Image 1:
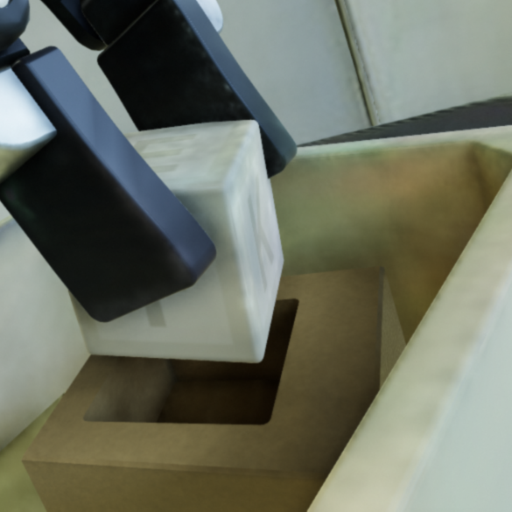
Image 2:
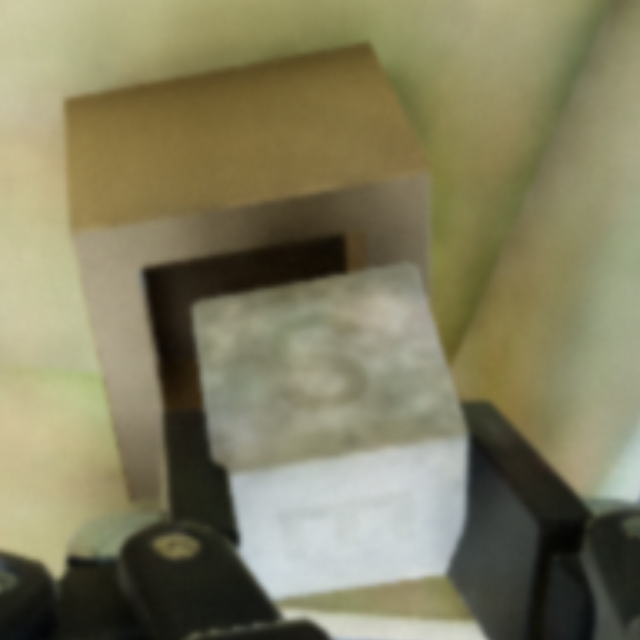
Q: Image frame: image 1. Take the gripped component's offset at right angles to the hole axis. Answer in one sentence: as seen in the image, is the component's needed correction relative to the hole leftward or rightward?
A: Its needed correction is leftward.
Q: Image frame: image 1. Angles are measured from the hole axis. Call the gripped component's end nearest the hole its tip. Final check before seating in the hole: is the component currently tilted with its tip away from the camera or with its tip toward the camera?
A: It is tilted with its tip 5° away from the camera.
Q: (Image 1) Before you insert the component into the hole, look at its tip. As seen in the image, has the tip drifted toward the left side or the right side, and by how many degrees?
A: The left side, 6 degrees
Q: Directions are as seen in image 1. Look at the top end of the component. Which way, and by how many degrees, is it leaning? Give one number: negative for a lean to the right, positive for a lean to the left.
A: -6°
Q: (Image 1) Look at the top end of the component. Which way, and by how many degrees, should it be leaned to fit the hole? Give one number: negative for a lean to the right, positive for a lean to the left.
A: +6°
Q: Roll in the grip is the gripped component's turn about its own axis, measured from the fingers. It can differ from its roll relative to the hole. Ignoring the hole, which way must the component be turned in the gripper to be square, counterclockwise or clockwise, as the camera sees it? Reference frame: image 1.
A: It must be turned clockwise in the gripper.
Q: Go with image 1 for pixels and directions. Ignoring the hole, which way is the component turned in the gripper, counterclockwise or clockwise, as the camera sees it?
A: It's turned counterclockwise in the gripper.
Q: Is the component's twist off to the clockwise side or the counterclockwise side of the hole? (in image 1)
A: counterclockwise
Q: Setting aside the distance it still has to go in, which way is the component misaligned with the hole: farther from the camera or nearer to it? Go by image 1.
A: Farther
